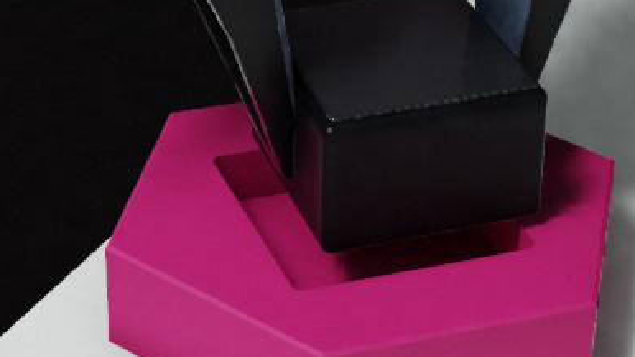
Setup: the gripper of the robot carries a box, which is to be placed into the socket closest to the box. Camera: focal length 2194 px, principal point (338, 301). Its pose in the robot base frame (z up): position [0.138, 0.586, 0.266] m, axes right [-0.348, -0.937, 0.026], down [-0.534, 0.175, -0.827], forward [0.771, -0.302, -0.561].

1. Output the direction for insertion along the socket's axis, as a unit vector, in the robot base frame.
[0.00, 0.00, -1.00]
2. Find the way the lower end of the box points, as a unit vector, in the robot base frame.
[0.01, -0.02, -1.00]
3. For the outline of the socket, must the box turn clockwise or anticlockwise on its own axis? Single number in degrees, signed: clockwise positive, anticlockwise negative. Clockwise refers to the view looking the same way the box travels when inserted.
-1
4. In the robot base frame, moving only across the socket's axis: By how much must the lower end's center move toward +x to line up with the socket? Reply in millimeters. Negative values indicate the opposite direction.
-5
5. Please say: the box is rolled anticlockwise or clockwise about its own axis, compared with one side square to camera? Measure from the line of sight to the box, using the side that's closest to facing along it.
Anticlockwise
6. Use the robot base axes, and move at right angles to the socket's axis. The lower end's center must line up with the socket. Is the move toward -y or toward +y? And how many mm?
+y, 7 mm
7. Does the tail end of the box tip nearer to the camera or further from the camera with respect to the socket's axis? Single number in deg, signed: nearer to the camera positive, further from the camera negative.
+1
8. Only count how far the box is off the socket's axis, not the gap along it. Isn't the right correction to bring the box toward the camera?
Yes
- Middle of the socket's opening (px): (369, 201)
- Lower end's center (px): (391, 176)
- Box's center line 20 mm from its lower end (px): (394, 95)
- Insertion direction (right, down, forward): [-0.03, 0.83, 0.56]
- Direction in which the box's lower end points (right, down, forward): [-0.01, 0.82, 0.58]
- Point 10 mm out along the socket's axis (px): (371, 160)
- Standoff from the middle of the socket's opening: 2 mm
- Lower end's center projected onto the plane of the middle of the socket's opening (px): (391, 184)
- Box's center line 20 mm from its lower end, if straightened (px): (395, 94)
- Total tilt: 1°
